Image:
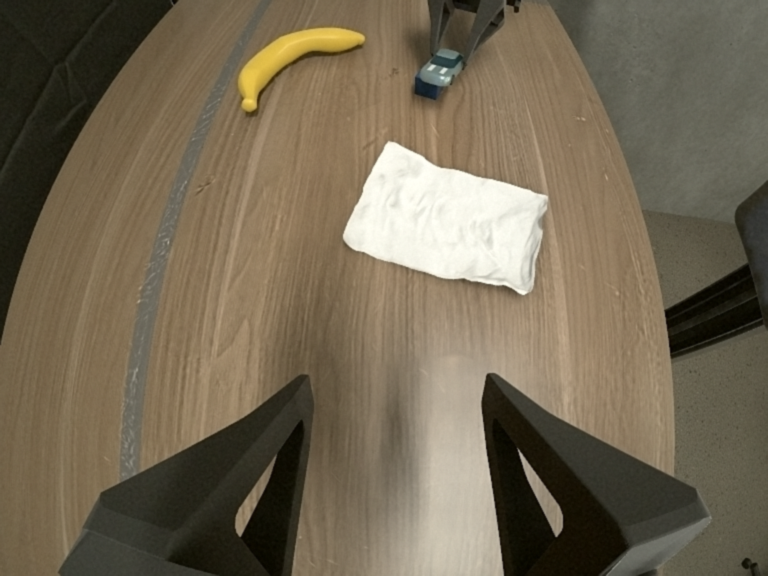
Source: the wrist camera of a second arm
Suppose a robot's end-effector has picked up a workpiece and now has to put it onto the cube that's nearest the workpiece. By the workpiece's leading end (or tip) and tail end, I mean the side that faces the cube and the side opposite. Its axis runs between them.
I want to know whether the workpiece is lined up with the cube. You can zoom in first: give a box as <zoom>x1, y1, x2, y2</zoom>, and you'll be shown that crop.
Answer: <zoom>400, 40, 500, 140</zoom>
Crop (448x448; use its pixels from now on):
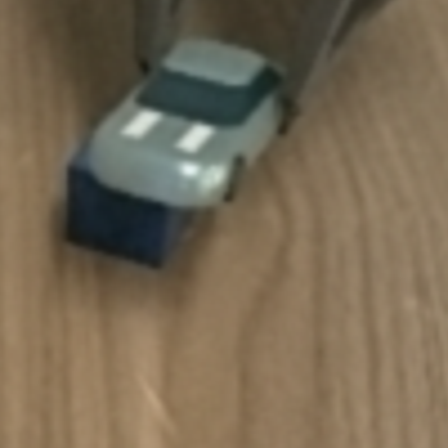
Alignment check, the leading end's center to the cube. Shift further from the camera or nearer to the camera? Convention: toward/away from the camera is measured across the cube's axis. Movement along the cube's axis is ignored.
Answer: further
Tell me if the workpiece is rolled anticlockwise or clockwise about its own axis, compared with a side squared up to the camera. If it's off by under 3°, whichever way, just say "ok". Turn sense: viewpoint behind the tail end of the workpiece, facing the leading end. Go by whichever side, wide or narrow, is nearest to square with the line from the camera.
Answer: clockwise
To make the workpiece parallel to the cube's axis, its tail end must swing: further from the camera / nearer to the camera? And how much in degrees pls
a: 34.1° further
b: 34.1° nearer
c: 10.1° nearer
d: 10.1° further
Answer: c
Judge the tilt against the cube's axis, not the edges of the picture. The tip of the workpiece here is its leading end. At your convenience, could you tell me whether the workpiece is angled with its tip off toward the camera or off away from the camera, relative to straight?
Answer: Toward
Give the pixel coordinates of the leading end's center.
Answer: [194, 147]
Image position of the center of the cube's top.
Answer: [136, 149]
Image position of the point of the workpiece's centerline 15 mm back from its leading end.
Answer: [202, 89]
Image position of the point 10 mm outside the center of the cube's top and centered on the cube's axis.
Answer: [138, 116]
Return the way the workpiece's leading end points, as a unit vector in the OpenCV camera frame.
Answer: [-0.03, 0.50, 0.87]
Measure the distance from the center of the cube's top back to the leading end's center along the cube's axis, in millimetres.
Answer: 9.6
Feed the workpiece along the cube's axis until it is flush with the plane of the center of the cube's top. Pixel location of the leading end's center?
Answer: [191, 179]
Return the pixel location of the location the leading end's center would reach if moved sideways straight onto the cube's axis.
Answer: [138, 117]
